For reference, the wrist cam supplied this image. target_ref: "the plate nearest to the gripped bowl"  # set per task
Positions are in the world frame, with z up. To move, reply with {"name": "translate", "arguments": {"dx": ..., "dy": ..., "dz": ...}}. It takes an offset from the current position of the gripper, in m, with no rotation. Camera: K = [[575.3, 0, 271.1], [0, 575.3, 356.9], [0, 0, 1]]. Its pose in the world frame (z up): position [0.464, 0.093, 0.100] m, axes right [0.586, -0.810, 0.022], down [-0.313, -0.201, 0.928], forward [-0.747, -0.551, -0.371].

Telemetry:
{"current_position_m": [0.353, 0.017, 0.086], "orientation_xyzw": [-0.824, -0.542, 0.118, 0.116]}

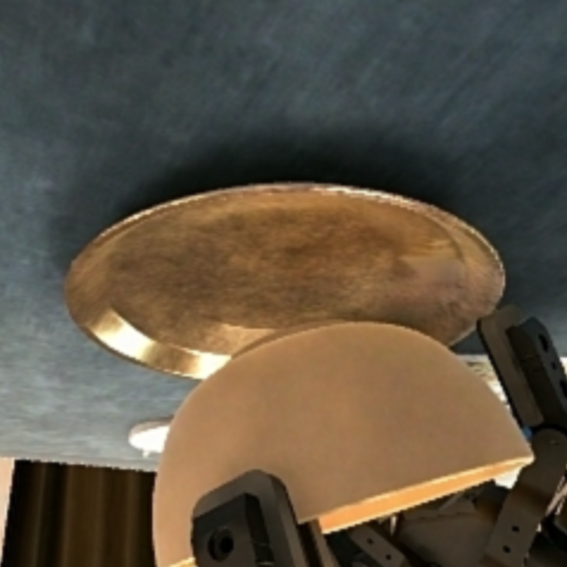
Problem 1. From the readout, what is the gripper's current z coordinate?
0.086 m
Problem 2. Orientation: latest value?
[-0.824, -0.542, 0.118, 0.116]
